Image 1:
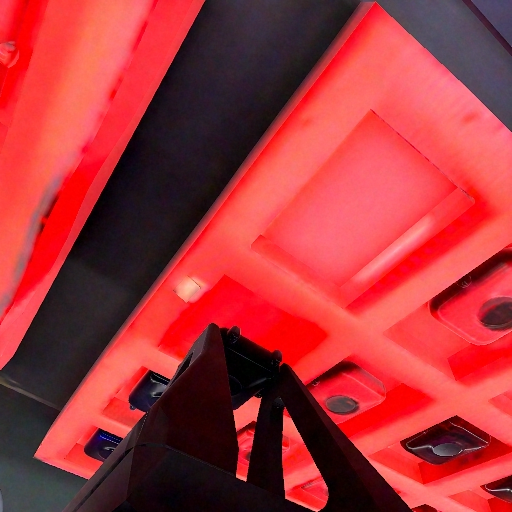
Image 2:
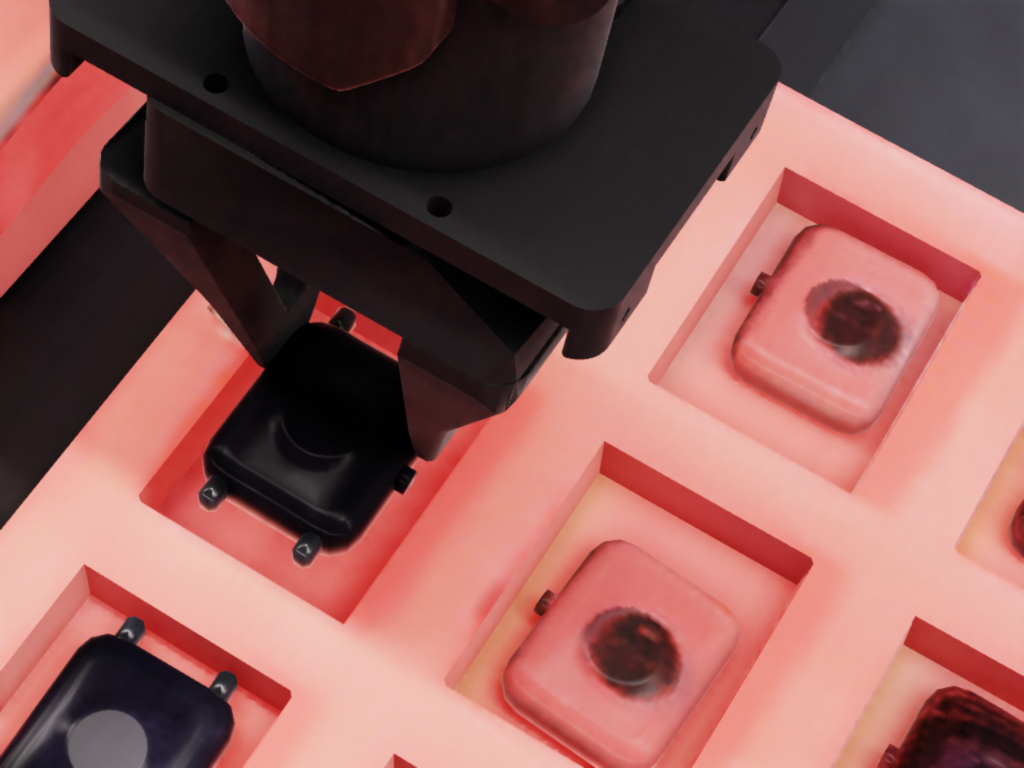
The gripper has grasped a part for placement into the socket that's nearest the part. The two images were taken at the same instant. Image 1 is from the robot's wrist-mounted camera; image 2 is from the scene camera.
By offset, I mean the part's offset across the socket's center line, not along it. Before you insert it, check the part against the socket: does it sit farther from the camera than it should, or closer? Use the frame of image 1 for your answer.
Farther
